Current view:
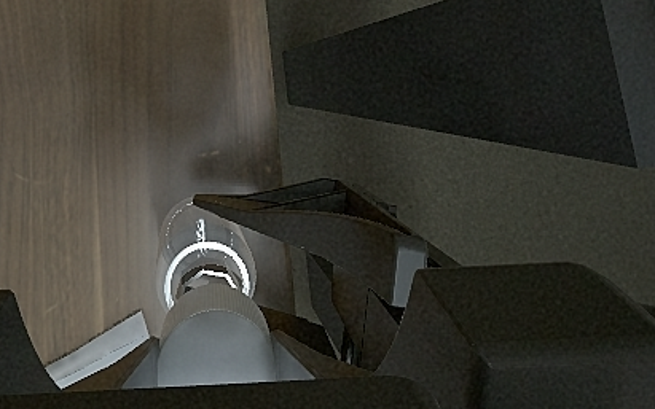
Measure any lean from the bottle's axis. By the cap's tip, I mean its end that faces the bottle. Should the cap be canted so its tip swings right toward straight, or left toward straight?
Left
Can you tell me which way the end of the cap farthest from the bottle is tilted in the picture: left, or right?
Left
